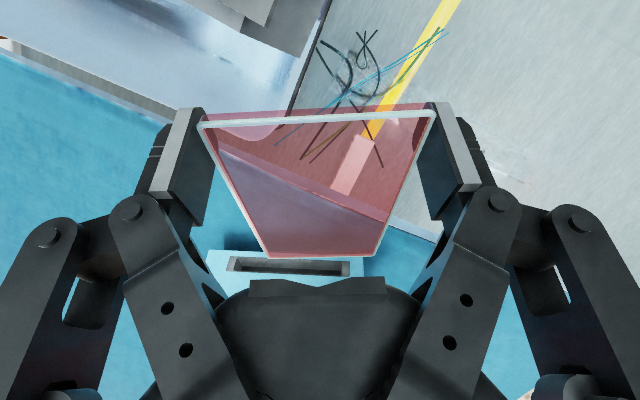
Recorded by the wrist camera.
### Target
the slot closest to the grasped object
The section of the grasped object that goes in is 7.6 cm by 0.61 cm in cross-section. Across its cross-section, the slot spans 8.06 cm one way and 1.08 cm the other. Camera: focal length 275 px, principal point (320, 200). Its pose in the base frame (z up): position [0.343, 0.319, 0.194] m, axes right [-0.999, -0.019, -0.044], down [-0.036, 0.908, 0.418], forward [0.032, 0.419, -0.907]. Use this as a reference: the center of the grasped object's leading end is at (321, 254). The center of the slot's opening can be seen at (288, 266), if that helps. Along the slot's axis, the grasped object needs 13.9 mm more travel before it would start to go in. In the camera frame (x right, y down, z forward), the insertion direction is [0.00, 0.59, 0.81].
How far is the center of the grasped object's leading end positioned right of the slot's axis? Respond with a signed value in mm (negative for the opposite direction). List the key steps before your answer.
Leading end at (321, 254), slot at (288, 266)
Gap along the axis ≈ 13.9 mm
Pushed straight in, it lands at (321, 262)
Its miss has a component of 33.4 px right
Scale that way ≈ 1.35 px/mm
Offset = 33.4 / 1.35 = 24.7 mm
Answer: 24.7
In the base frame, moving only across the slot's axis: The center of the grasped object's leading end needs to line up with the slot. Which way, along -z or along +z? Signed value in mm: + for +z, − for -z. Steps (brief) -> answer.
Move right ≈ -24.8 mm, along [-0.98, -0.09, -0.17]
Move farther from the camera ≈ 0.7 mm, along [0.19, -0.48, -0.86]
z: -24.8 × -0.17 + 0.7 × -0.86 = 3.6 mm
Answer: 3.6
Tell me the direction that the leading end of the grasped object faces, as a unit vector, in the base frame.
[-0.02, 0.85, -0.53]
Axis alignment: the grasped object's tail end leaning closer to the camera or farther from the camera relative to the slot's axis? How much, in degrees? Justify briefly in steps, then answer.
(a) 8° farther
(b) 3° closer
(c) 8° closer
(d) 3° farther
Leading end at (321, 254)
50 mm back along its center line: (319, 220)
If it were straight, that would be at (321, 215)
The difference has a component of 3.8 px closer to the camera
At about 1.52 px/mm, that's 3.8 / 1.52 = 2.5 mm
Its tail end leans asin(2.5 / 50) = 3° that way, so its leading end points farther from the camera
Answer: b
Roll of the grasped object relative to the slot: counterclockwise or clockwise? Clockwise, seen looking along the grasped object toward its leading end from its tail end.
counterclockwise
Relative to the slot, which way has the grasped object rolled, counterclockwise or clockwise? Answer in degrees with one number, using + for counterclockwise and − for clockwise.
4
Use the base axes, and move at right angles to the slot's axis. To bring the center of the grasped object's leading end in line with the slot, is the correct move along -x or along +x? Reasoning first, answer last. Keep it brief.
Move right ≈ -24.8 mm, along [-0.98, -0.09, -0.17]
Move farther from the camera ≈ 0.7 mm, along [0.19, -0.48, -0.86]
x: -24.8 × -0.98 + 0.7 × 0.19 = 24.4 mm
Answer: +x
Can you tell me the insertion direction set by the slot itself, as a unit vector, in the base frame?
[0.00, 0.87, -0.48]
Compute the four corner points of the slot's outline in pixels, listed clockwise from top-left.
(236, 257), (342, 261), (342, 275), (232, 270)
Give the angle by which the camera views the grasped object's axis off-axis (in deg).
22
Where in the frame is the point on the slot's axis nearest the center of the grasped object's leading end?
(286, 258)
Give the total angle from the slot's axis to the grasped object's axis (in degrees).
3
